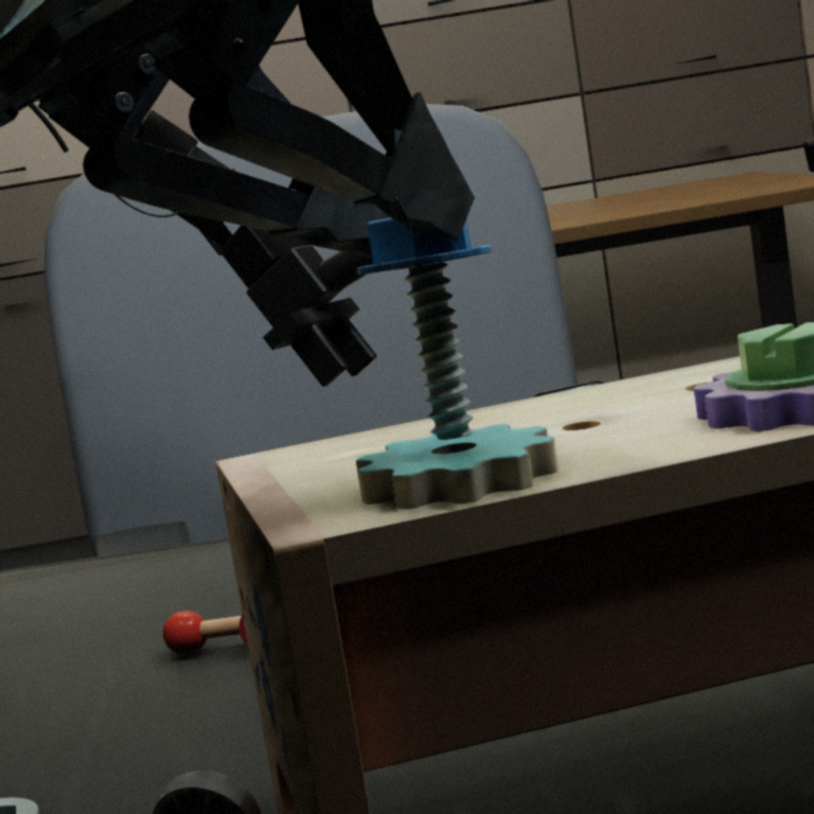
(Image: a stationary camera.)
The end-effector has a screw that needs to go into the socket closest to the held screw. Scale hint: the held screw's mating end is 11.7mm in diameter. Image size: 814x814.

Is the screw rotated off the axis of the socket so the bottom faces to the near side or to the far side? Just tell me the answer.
near side

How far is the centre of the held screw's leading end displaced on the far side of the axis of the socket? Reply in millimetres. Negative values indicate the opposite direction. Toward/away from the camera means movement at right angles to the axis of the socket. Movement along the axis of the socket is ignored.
-2

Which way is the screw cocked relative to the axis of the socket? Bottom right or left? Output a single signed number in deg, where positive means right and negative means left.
1
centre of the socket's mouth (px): [453, 448]
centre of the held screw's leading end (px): [454, 436]
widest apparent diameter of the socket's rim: 45 px
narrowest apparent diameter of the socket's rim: 9 px
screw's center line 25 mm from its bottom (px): [438, 342]
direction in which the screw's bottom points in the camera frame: [0.17, 0.98, 0.09]
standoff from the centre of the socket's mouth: 3 mm
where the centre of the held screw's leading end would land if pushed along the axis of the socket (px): [456, 448]
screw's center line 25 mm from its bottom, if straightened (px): [439, 343]
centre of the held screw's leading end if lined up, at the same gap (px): [451, 436]
